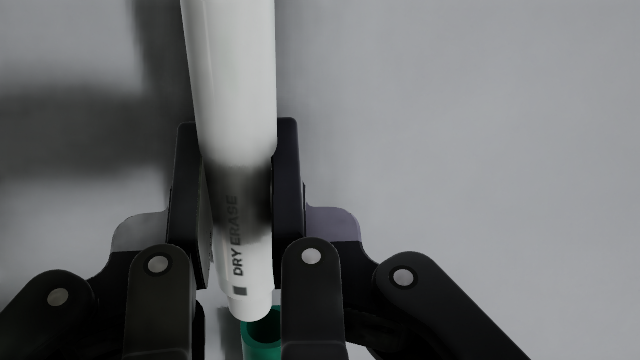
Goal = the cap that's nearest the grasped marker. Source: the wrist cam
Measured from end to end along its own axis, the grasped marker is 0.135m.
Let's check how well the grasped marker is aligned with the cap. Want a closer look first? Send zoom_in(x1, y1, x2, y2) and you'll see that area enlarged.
zoom_in(120, 140, 340, 360)
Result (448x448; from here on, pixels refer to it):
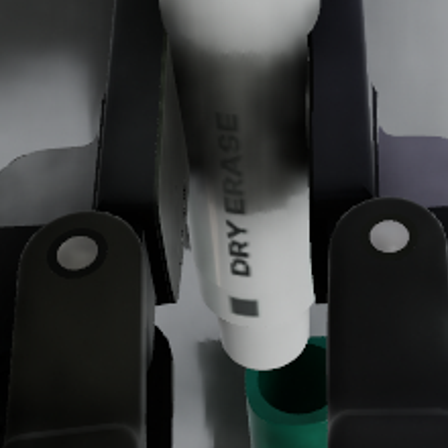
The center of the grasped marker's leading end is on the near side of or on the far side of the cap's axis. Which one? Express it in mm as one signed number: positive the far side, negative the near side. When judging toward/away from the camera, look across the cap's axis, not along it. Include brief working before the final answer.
Leading end at x=265, y=336, cap at x=299, y=377
Gap along the axis ≈ 23.4 mm
Pushed straight in, it lands at x=271, y=422
Its miss has a component of 42.1 px to the near side
Scale that way ≈ 5.18 px/mm
Offset = 42.1 / 5.18 = 8.1 mm
=> -8.1
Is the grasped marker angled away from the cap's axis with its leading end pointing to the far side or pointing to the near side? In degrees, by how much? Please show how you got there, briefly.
Leading end at x=265, y=336
50 mm back along its center line: x=247, y=95
If it were straight, that would be at x=247, y=95
The difference has a component of 0.4 px to the far side
At about 5.5 px/mm, that's 0.4 / 5.5 = 0.1 mm
Its rear end leans asin(0.1 / 50) = 0° that way
=> 0°
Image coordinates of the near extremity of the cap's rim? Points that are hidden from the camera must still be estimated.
x=302, y=414
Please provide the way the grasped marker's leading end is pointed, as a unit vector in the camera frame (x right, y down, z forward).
[-0.03, 0.73, 0.68]
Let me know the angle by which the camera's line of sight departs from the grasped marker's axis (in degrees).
36°
